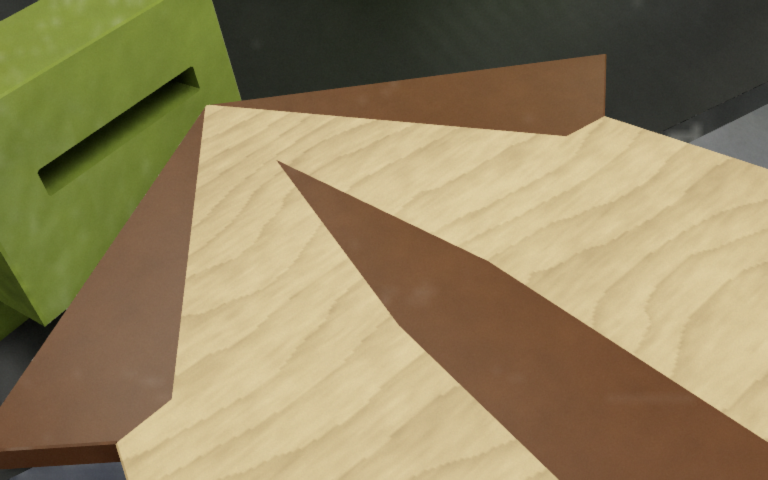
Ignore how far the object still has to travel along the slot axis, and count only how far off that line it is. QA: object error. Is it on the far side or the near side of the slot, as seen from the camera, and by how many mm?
Near side, 5.1 mm
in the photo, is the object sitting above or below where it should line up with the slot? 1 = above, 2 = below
1
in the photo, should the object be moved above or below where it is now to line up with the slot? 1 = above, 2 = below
2
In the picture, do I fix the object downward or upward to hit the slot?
Fix it downward in the picture.
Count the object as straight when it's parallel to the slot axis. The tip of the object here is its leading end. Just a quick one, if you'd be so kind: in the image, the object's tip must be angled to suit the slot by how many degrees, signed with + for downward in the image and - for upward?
+14°
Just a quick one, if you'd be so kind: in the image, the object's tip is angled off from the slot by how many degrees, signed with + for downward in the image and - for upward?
-14°
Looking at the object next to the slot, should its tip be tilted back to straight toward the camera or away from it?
Its tip should be tilted back toward the camera.
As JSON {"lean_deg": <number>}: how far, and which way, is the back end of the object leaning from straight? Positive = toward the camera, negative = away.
{"lean_deg": 8}
